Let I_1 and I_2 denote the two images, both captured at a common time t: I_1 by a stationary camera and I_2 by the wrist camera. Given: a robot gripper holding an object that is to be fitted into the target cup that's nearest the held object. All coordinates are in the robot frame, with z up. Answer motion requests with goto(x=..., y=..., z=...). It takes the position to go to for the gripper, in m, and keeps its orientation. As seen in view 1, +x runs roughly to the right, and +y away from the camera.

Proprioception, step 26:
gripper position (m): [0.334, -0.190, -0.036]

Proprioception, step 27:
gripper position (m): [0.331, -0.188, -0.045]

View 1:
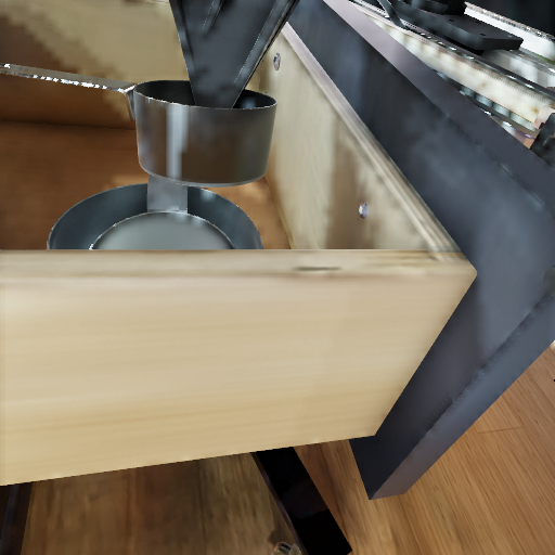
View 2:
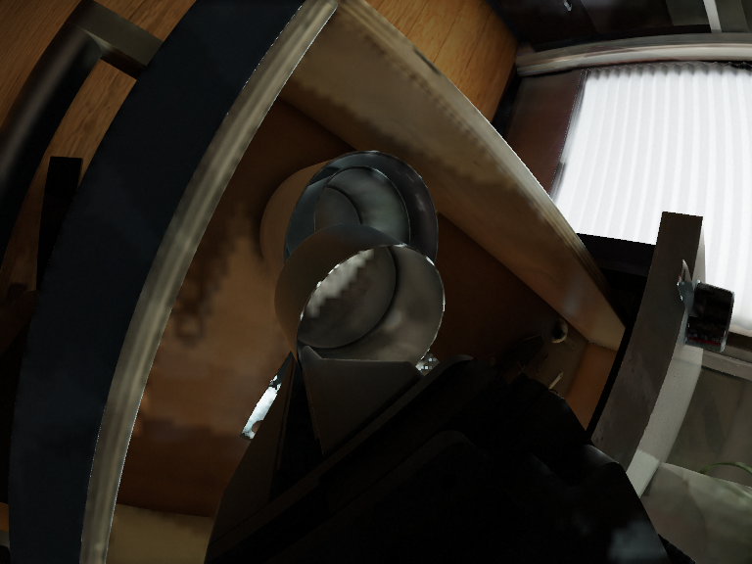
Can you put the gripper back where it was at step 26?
goto(x=0.334, y=-0.190, z=-0.036)
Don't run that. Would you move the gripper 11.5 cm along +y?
goto(x=0.331, y=-0.073, z=-0.045)
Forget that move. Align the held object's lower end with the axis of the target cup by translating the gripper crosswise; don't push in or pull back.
goto(x=0.317, y=-0.215, z=-0.045)
